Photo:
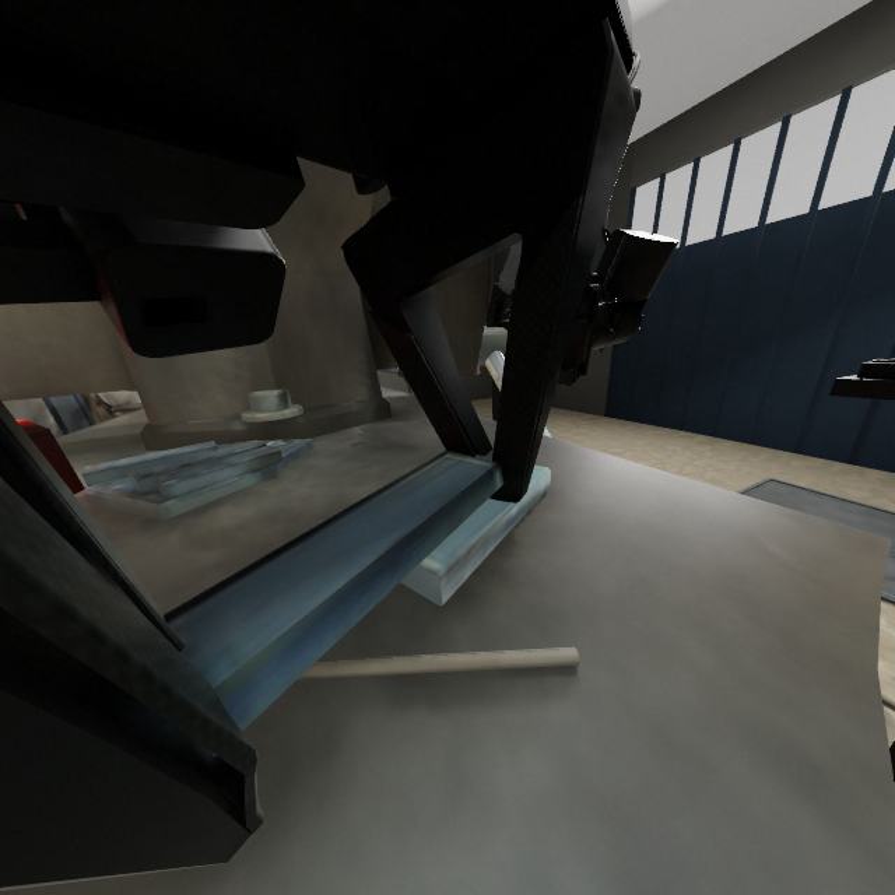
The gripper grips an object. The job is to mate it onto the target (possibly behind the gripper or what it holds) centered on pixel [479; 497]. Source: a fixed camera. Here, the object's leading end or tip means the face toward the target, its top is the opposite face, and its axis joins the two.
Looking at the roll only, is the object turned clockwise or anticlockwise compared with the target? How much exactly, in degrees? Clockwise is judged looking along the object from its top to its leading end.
1° clockwise
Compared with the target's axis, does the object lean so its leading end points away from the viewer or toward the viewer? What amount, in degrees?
3° away
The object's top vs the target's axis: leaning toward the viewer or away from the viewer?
Toward
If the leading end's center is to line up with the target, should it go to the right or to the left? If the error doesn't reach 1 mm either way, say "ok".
Right
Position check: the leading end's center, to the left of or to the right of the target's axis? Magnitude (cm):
2.16 cm left
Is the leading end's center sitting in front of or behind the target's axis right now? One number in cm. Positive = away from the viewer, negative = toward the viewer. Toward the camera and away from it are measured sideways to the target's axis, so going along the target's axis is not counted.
-2.27
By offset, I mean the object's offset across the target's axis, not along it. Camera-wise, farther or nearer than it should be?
Nearer
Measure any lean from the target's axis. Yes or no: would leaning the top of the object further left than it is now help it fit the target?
no
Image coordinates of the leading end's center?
[386, 544]
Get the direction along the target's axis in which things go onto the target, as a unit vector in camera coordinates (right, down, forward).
[0.05, 0.95, 0.31]
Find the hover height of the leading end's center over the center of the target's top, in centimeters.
0.36
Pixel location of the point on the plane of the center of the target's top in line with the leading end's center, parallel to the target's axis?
[389, 559]
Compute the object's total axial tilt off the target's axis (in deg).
4
